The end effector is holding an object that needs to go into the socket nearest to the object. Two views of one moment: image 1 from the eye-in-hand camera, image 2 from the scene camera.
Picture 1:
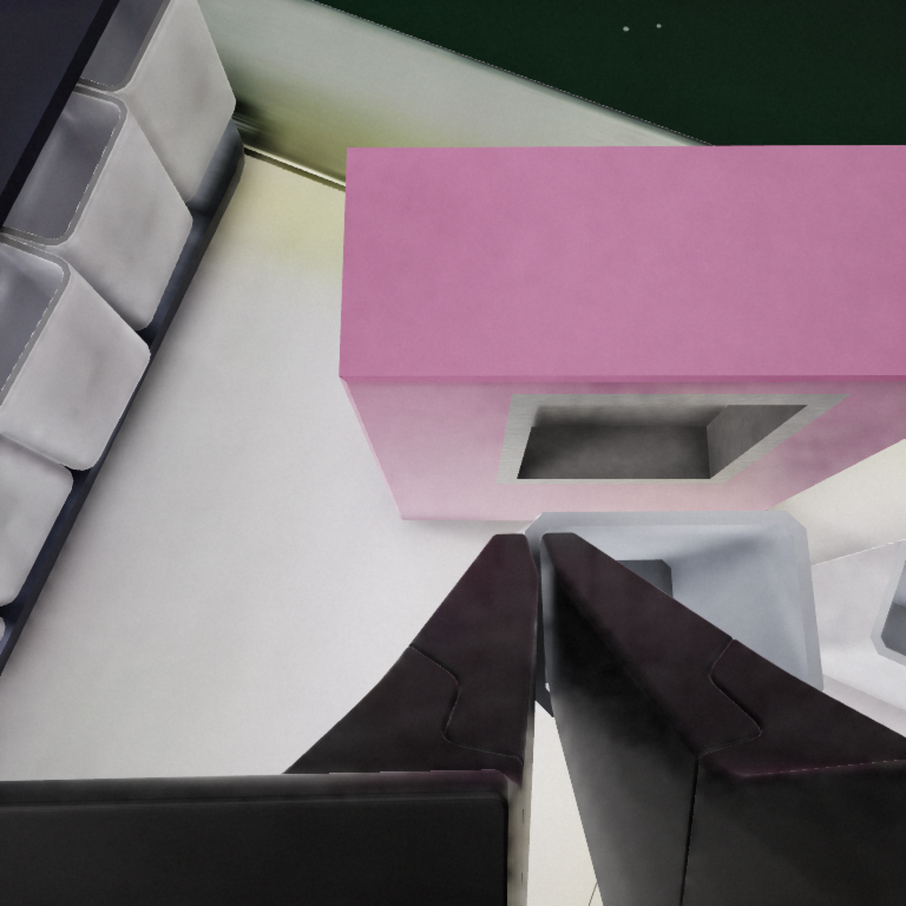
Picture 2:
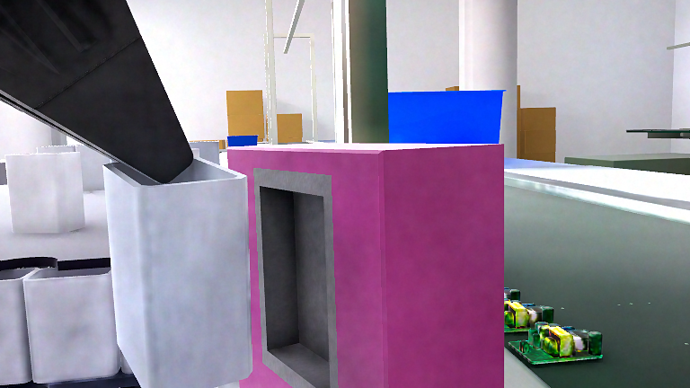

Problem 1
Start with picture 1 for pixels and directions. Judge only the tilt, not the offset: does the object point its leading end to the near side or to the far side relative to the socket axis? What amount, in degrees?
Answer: 2° to the near side
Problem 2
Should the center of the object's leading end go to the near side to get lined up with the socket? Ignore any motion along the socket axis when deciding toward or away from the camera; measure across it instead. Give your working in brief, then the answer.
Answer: Picture 1: leading end at [614, 534], socket at [638, 448]
Picture 2: leading end at [224, 258], socket at [291, 283]
Let g be the gap along the axis, d the offset away from picture 1's camera, and s the offset to the right in picture 1
s ≈ -4.3 mm
In picture 1 it looks 13.0 mm out along the axis: 0.97 g + 0.24 d = 13.0
In picture 2 it looks -9.1 mm across the axis (down is positive): 1.0 d + 0.09 s = -9.1
Solving: g = 15.6 mm, d = -8.7 mm
Final answer: no
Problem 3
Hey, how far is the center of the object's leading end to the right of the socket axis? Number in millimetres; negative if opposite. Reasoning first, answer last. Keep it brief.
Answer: Leading end at [614, 534], socket at [638, 448]
Gap along the axis ≈ 15.6 mm
Pushed straight in, it lands at [609, 435]
Its miss has a component of 27.5 px left
Scale that way ≈ 6.33 px/mm
Offset = 27.5 / 6.33 = 4.3 mm
Final answer: -4.3
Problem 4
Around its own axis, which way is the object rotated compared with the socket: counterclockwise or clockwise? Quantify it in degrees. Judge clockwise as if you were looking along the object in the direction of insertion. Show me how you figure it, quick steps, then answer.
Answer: Across its leading end, its midline runs from [502, 535] to [723, 533]
Matched to the socket, that would run from [501, 537] to [727, 532]
So it's rolled about 6° clockwise
Final answer: 6° clockwise
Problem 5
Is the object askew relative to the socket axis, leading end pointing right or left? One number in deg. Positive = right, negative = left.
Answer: -1
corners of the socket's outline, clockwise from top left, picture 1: [537, 405], [807, 404], [710, 478], [516, 478]
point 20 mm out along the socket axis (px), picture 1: [644, 569]
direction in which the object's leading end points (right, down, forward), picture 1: [-0.02, -0.98, 0.22]
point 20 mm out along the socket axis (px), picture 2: [217, 296]
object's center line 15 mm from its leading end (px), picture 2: [165, 268]
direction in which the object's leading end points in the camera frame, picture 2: [0.84, -0.11, 0.53]
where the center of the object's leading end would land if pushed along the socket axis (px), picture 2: [280, 250]
